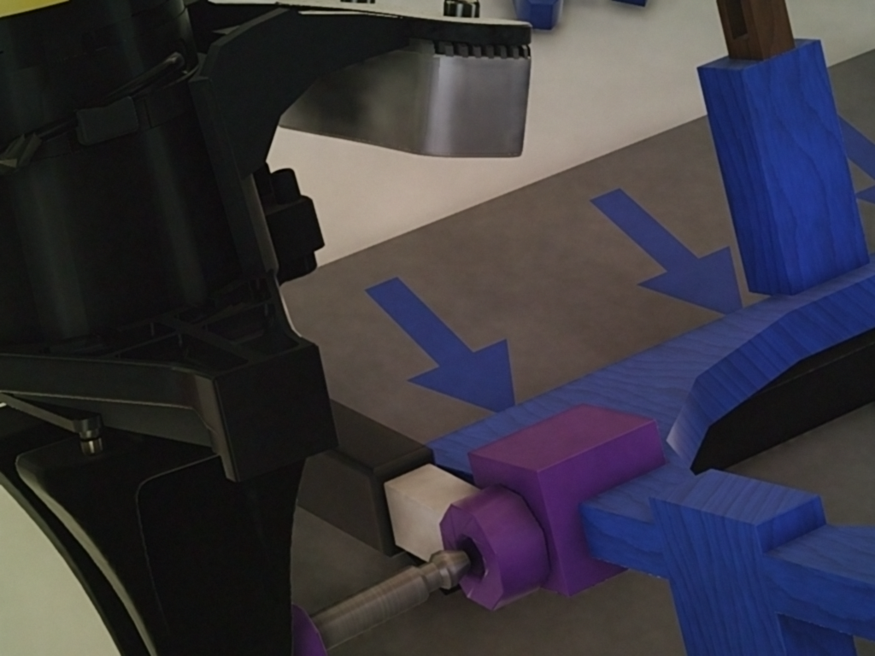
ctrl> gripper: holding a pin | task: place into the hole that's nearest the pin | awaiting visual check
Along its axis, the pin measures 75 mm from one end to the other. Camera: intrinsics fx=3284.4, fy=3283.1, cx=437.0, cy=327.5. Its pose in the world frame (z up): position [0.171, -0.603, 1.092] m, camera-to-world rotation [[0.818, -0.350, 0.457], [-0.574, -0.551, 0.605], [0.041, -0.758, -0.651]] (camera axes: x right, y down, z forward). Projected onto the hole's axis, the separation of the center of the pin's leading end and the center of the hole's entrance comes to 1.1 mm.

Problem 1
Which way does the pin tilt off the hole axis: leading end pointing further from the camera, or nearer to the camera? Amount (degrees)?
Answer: 6° nearer
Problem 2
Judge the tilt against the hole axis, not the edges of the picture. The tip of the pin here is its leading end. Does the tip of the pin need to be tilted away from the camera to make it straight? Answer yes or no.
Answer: yes
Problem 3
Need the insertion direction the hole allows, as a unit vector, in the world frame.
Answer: [1.00, 0.00, 0.02]
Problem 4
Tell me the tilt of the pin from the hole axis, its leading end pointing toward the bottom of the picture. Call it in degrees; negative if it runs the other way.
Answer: -1
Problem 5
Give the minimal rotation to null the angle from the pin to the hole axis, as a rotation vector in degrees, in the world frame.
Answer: [0, 5, 3]
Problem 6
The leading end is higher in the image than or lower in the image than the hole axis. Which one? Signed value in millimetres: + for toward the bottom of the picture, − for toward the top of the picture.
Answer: 0
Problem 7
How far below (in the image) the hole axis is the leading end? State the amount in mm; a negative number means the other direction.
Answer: 0
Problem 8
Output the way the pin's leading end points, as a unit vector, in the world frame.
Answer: [0.99, -0.06, 0.11]
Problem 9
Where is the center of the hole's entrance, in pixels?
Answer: (470, 557)
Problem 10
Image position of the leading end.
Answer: (466, 558)
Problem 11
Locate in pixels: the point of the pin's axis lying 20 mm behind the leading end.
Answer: (383, 600)
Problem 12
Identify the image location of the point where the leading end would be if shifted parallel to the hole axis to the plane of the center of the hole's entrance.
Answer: (470, 556)
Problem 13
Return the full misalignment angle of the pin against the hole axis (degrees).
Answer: 6
